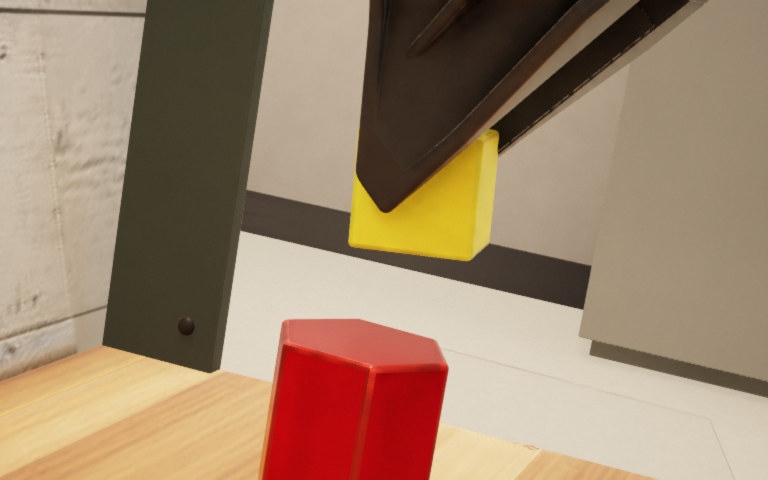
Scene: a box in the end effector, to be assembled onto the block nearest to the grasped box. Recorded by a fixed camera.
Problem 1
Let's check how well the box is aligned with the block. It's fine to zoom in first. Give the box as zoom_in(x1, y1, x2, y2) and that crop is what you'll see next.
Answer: zoom_in(270, 50, 690, 470)
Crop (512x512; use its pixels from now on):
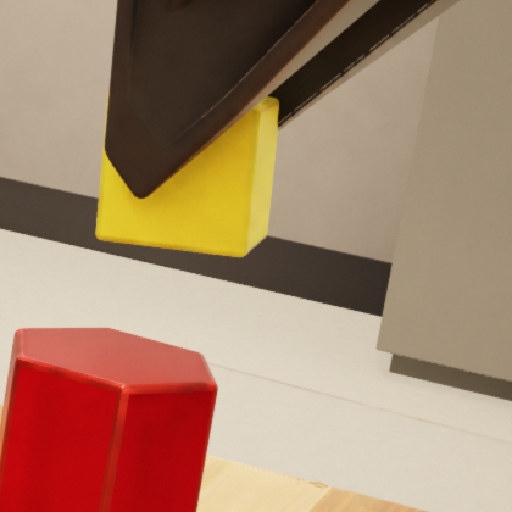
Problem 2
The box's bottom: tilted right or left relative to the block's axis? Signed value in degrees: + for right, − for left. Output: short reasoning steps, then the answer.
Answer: Bottom at (183, 239)
10 mm back along its center line: (187, 189)
If it were straight, that would be at (191, 190)
The difference has a component of 3.7 px left
At about 5.08 px/mm, that's 3.7 / 5.08 = 0.7 mm
Its tail end leans asin(0.7 / 10) = 4° that way, so its bottom points right
=> 4
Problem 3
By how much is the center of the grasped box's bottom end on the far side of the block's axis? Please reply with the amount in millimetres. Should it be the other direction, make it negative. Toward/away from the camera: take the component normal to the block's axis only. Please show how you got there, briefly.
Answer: Bottom at (183, 239), block at (114, 353)
Gap along the axis ≈ 19.0 mm
Pushed straight on, it lands at (167, 331)
Its miss has a component of 30.4 px farther from the camera
Scale that way ≈ 1.24 px/mm
Offset = 30.4 / 1.24 = 24.5 mm
=> 24.5
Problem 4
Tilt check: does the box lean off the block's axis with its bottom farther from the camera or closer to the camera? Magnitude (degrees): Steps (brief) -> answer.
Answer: If it were straight, the box would be seen about 79° from end-on
It's seen about 81° from end-on
Its tail end leans 81 - 79 = 2° farther from the camera, so its bottom points closer to the camera
=> 2° closer
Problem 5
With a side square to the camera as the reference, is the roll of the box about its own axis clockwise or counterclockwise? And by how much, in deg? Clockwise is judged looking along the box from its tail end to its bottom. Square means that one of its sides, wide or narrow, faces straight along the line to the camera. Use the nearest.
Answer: 10° clockwise
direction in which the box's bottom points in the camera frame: [-0.09, 0.98, 0.15]
